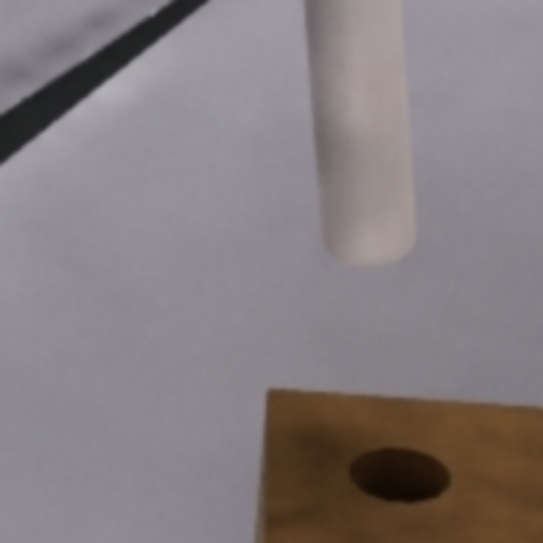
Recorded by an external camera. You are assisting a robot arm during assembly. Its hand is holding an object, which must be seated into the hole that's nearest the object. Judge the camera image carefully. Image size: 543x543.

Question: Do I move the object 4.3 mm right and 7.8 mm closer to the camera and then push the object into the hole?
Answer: No. Tilt the object's rear end 9° right and 2° closer to the camera, pivoting on its lower end. Then make that move, and push it straight in.
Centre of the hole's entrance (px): [400, 475]
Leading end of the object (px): [369, 251]
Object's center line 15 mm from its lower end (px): [358, 86]
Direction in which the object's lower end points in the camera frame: [0.06, 0.88, 0.47]
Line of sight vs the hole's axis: 58°
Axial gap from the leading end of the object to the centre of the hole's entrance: 16.5 mm
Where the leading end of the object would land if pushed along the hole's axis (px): [353, 421]
